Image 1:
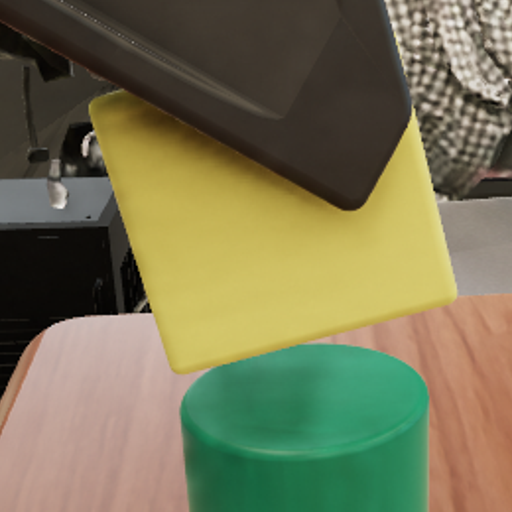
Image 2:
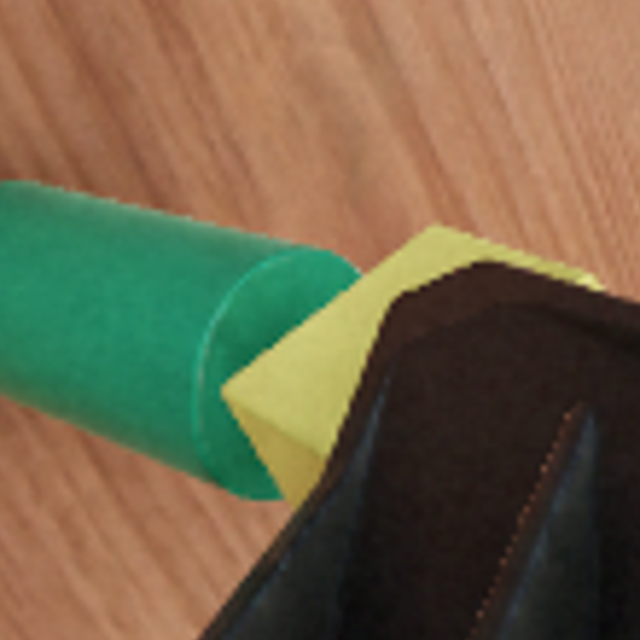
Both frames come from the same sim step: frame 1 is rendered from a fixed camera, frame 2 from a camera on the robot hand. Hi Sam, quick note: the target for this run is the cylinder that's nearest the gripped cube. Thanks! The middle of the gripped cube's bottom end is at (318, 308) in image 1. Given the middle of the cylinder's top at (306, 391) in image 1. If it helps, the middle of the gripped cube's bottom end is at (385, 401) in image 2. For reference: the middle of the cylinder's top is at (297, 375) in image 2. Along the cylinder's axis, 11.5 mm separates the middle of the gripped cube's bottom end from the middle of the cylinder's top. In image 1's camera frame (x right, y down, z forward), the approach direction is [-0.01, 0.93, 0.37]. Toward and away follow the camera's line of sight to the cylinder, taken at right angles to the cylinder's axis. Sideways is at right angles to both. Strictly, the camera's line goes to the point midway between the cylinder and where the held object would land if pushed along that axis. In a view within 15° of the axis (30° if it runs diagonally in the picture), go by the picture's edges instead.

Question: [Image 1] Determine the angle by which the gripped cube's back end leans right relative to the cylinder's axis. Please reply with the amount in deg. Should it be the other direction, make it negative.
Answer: -13
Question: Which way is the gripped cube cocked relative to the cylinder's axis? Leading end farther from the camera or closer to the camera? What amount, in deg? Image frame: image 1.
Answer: closer, 9 deg
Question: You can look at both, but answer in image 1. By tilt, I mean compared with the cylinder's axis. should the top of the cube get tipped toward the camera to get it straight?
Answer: yes
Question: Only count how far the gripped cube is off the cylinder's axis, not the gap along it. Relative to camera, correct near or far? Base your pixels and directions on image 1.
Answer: Far
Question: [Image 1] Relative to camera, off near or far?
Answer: Near
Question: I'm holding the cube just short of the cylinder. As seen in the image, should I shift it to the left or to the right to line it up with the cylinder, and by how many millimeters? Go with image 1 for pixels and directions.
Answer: To the left, 2 mm
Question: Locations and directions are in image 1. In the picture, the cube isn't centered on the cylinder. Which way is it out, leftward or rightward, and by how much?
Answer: Rightward, 2 mm
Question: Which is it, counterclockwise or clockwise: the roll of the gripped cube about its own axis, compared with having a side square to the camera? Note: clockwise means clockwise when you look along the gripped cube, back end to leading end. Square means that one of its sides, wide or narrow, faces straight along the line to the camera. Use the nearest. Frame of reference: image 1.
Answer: clockwise
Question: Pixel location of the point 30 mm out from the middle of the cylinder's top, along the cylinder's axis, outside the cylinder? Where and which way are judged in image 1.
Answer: (294, 145)
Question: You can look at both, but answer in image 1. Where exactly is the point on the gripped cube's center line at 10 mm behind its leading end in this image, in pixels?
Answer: (294, 224)
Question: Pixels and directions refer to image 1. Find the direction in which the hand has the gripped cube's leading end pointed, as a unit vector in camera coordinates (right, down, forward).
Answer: [0.23, 0.94, 0.25]
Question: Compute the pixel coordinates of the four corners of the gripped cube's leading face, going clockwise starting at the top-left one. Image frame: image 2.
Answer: (214, 386), (433, 218), (533, 413), (337, 586)
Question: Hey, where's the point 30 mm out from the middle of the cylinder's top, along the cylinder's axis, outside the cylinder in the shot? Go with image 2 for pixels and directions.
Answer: (499, 441)
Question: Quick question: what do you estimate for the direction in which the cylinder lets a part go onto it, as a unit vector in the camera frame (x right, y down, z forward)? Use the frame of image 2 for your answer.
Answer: [-0.75, -0.10, 0.65]
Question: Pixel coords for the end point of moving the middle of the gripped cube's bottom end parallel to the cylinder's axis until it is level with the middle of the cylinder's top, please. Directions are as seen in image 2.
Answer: (314, 377)
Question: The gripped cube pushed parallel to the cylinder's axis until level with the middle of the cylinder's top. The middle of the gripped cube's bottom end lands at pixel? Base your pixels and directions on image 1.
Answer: (322, 398)
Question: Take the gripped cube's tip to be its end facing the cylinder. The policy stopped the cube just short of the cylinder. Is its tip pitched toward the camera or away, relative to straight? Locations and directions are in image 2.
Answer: Its tip is pitched away from the camera.
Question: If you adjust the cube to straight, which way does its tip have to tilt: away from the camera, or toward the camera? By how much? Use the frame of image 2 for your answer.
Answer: Toward the camera, 15 degrees
